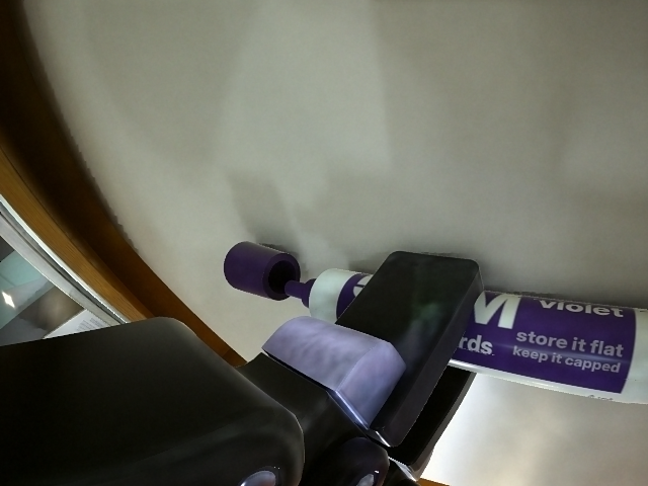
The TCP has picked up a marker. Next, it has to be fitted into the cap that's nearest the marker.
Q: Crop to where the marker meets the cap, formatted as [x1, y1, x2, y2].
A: [230, 240, 340, 350]
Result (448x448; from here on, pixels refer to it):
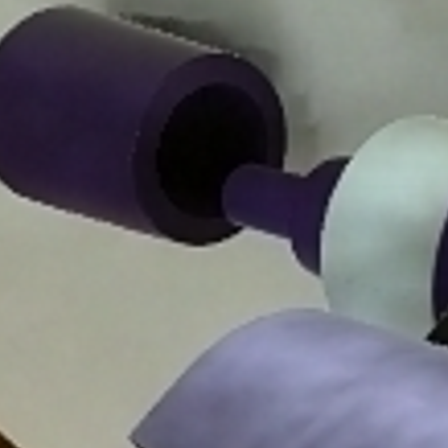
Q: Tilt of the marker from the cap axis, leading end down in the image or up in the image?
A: Down
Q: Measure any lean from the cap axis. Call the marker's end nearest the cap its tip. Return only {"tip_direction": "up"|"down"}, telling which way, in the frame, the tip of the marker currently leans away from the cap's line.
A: {"tip_direction": "down"}
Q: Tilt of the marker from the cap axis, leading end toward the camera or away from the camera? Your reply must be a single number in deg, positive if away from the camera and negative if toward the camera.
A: 0
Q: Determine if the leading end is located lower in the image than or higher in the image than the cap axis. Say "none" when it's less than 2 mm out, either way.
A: Lower
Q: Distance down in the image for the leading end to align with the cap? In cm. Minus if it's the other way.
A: -0.26
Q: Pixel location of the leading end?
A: (230, 190)
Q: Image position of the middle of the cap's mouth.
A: (214, 151)
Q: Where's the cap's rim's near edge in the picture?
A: (161, 134)
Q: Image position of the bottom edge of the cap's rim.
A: (193, 218)
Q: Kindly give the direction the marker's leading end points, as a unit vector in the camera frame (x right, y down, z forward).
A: [-0.72, -0.07, 0.69]
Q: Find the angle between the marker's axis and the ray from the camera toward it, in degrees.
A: 41 degrees
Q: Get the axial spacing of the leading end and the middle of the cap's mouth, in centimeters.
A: 0.25 cm
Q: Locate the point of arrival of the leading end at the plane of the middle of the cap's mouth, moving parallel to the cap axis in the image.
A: (211, 184)
